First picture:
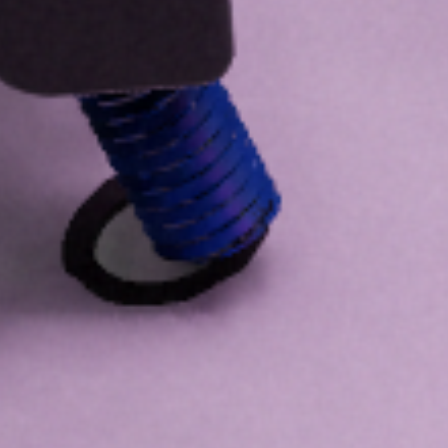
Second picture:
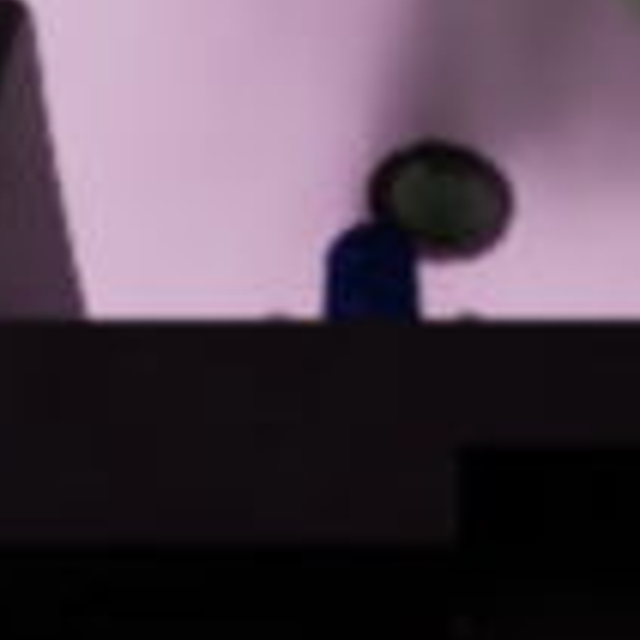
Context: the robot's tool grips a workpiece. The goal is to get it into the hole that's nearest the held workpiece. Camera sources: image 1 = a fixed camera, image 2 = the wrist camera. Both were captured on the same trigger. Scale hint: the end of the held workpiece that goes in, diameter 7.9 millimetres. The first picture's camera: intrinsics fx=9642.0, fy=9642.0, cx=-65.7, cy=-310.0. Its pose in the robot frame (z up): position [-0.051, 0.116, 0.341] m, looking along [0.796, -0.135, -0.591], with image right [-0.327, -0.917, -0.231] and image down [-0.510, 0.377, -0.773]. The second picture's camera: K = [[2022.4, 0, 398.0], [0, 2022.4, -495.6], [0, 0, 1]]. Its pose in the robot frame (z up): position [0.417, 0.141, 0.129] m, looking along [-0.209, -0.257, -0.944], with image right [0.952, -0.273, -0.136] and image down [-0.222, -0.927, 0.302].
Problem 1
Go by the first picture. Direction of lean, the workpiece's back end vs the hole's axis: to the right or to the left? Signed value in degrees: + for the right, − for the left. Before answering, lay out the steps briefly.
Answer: Leading end at [218, 225]
10 mm back along its center line: [148, 88]
If it were straight, that would be at [181, 94]
The difference has a component of 29.9 px to the left
At about 17.69 px/mm, that's 29.9 / 17.69 = 1.7 mm
Its back end leans asin(1.7 / 10) = 10° that way, so its leading end points to the right
Final answer: -10
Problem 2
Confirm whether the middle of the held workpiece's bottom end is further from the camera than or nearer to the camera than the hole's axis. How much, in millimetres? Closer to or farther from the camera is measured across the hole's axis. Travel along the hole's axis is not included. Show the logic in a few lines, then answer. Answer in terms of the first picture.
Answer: The first picture: leading end at [218, 225], hole at [165, 231]
The second picture: leading end at [371, 264], hole at [440, 203]
Let g be the gap along the axis, d the offset away from the first picture's camera, and s the offset to the right in the first picture
s ≈ 3.0 mm
In the first picture it looks -0.5 mm out along the axis: 0.77 g + 0.64 d = -0.5
In the second picture it looks -4.7 mm across the axis (right is positive): 0.97 d + 0.24 s = -4.7
Solving: g = 4.0 mm, d = -5.6 mm
Final answer: 5.6 mm nearer
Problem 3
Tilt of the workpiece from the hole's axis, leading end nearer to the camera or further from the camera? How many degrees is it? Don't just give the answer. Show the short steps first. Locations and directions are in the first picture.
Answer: Leading end at [218, 225]
10 mm back along its center line: [148, 88]
If it were straight, that would be at [181, 94]
The difference has a component of 18.6 px further from the camera
At about 11.12 px/mm, that's 18.6 / 11.12 = 1.7 mm
Its back end leans asin(1.7 / 10) = 10° that way, so its leading end points nearer to the camera
Final answer: 10° nearer
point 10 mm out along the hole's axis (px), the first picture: [128, 101]
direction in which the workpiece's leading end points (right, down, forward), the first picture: [0.41, 0.80, 0.44]
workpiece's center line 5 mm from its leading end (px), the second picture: [371, 294]
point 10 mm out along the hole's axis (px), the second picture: [425, 282]
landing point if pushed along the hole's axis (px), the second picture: [378, 233]
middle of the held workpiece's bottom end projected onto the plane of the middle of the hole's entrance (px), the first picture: [233, 277]
